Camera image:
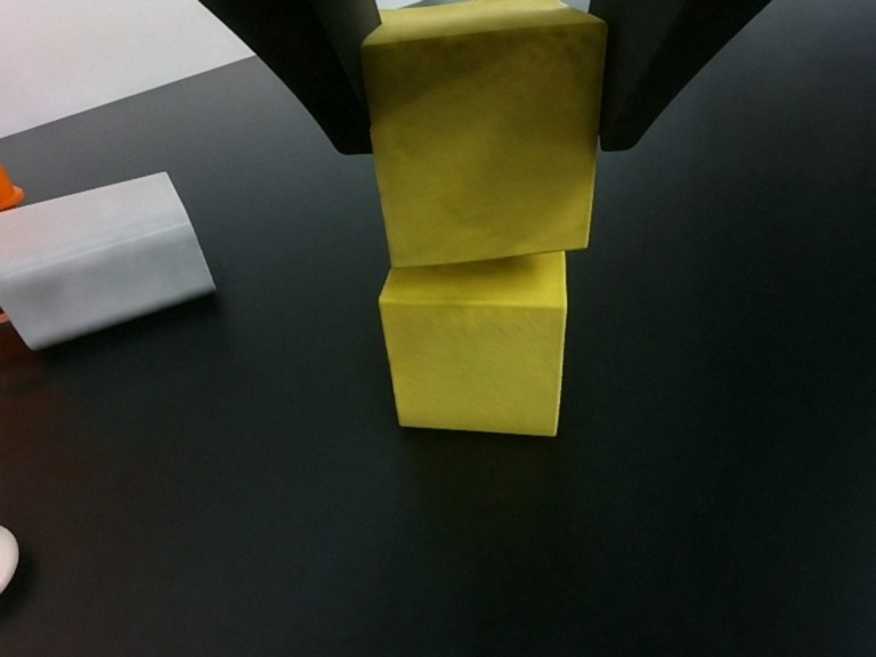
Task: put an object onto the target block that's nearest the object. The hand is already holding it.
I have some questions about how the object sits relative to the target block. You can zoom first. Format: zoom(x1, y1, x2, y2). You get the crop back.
zoom(210, 0, 740, 530)
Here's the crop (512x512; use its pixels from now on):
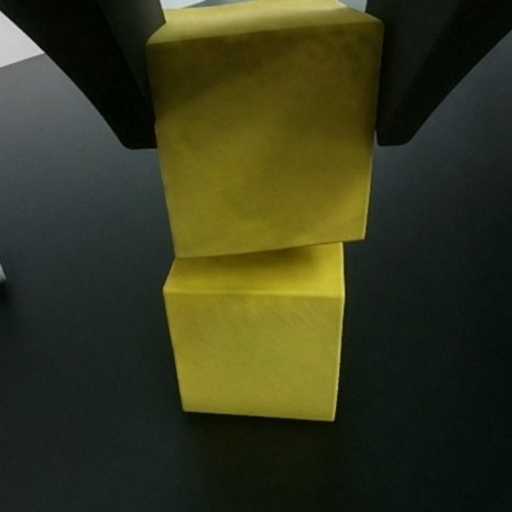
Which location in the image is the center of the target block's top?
(258, 244)
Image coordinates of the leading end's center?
(257, 209)
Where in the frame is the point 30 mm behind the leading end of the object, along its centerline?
(252, 43)
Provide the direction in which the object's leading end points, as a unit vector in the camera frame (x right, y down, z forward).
[0.07, 0.80, 0.60]
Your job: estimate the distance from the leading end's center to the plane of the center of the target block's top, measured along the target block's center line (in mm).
8.1 mm
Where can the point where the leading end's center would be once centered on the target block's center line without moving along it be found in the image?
(257, 208)
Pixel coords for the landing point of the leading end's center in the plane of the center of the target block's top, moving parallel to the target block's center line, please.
(259, 244)
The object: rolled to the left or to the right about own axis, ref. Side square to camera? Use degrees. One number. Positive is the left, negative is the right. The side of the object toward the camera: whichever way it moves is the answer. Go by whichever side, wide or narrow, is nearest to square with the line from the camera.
-7.2
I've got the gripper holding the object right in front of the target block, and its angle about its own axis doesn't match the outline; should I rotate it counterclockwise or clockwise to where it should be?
Rotate it 14.0° clockwise.
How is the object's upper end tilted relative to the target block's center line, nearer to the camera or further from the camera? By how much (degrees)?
Further, 0.4°
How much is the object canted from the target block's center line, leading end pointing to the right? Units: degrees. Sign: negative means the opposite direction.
-0.1
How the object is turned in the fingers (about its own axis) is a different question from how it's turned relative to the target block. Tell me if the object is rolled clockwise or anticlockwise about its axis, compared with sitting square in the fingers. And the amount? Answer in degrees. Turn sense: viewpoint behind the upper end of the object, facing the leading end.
Anticlockwise, 7.4°
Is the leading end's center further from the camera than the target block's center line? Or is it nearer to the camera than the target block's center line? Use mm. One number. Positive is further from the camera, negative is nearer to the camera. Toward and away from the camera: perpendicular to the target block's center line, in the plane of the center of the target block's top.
-0.3
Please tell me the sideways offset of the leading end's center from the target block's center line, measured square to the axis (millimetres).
0.3 mm
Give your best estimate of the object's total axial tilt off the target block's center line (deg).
0.4°
